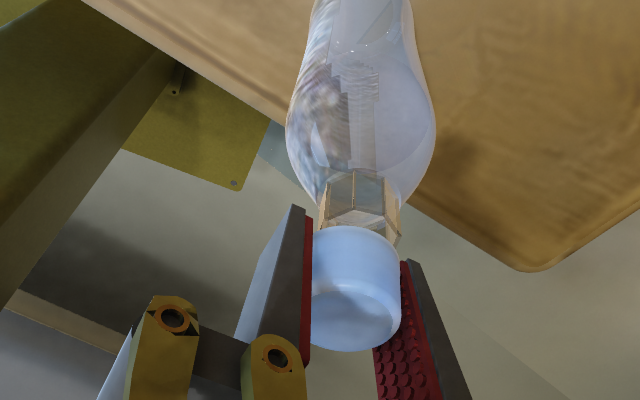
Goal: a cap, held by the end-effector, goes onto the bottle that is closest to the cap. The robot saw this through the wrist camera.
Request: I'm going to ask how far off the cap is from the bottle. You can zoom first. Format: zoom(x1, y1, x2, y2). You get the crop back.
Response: zoom(240, 160, 440, 360)
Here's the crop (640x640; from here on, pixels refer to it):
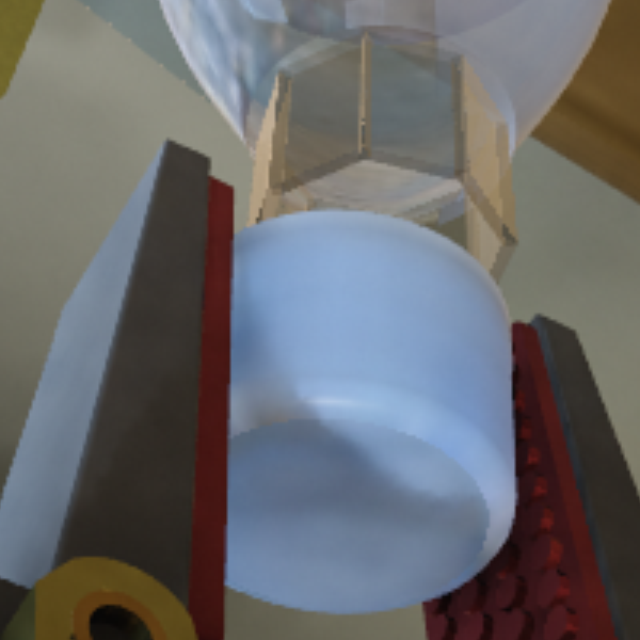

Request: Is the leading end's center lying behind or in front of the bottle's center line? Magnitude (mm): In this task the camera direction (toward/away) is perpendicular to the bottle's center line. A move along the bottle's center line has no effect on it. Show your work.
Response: Leading end at [342, 325], bottle at [379, 253]
Gap along the axis ≈ 6.0 mm
Pushed straight on, it lands at [344, 282]
Its miss has a component of 29.7 px away from the viewer
Scale that way ≈ 7.41 px/mm
Offset = 29.7 / 7.41 = 4.0 mm
So: behind, 4.0 mm

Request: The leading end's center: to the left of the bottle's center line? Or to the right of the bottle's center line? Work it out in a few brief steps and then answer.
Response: Leading end at [342, 325], bottle at [379, 253]
Gap along the axis ≈ 6.0 mm
Pushed straight on, it lands at [344, 282]
Its miss has a component of 33.9 px to the left
Scale that way ≈ 10.22 px/mm
Offset = 33.9 / 10.22 = 3.3 mm
So: left
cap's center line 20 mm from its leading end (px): [333, 495]
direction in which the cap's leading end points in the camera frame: [0.08, -0.63, 0.77]
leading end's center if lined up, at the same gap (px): [378, 297]
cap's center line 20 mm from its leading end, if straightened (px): [334, 493]
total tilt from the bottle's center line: 1 degree
